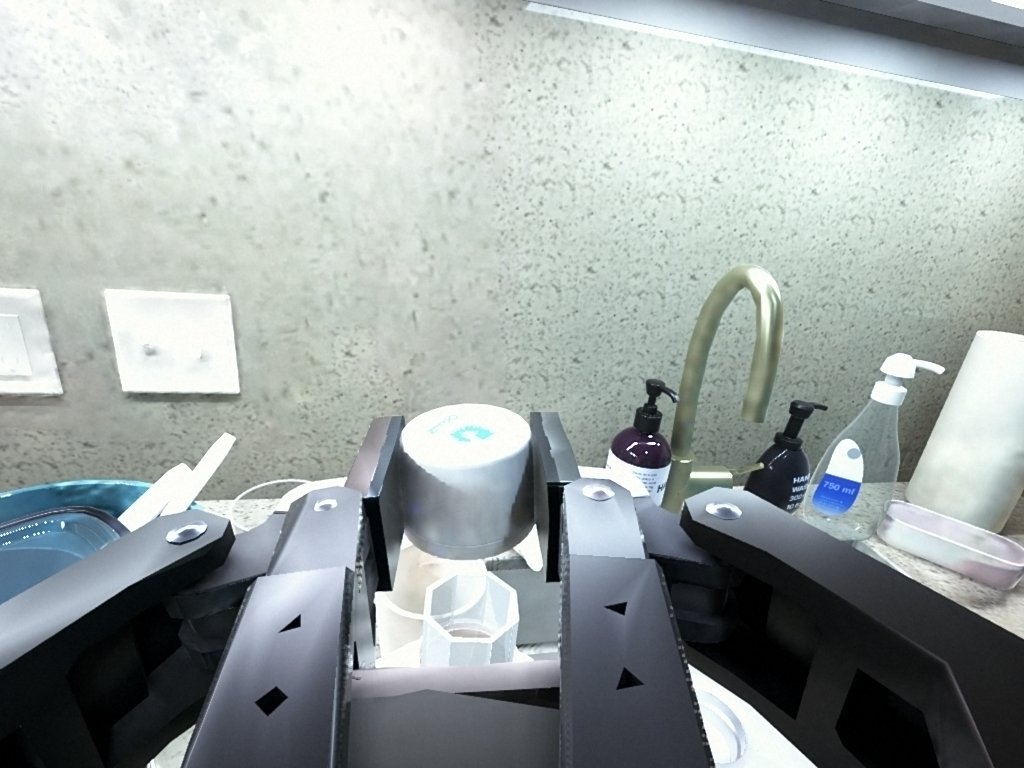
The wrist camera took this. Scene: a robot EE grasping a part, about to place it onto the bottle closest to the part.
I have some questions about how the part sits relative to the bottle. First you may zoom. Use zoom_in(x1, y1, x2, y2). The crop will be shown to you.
zoom_in(260, 290, 700, 730)
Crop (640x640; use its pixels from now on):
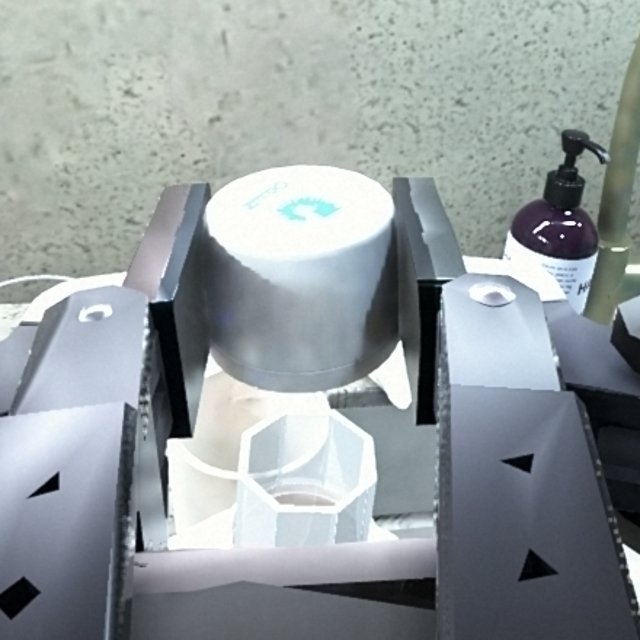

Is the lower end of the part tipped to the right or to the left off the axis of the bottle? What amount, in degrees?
right, 6°

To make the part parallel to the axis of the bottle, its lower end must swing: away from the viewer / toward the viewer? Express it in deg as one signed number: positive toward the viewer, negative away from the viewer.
2

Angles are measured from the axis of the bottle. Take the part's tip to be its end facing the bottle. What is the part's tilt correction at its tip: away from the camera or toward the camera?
The tip needs 2° toward the camera.

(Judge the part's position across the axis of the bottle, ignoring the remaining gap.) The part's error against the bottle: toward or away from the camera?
Toward

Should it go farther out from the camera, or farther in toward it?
Farther out from the camera, 4.2 mm.

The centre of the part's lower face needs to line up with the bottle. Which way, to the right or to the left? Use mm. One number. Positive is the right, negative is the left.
2.6
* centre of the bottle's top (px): (308, 456)
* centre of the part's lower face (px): (305, 326)
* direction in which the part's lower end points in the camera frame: [0.01, 0.92, 0.39]
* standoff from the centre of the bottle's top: 32.3 mm
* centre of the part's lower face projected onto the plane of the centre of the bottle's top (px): (292, 473)
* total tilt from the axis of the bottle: 7°
